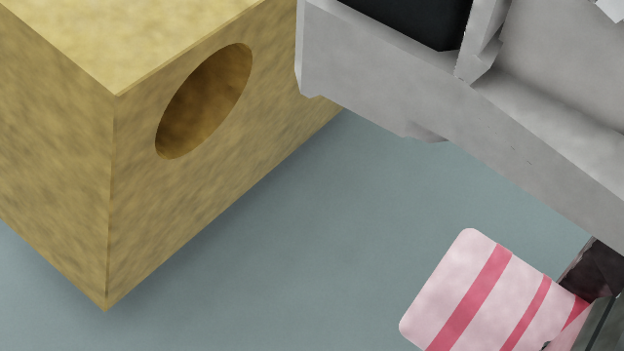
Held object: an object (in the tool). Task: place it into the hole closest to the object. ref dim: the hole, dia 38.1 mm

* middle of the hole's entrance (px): (205,102)
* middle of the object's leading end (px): (430,276)
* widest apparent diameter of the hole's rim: 141 px
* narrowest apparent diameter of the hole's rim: 55 px
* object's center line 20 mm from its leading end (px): (499,323)
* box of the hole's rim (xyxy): [154, 43, 252, 159]
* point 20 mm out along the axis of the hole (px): (261,145)
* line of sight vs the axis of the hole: 67 degrees
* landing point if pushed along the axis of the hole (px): (206,101)
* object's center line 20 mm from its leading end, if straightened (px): (496,328)
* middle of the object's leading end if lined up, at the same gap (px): (429,277)
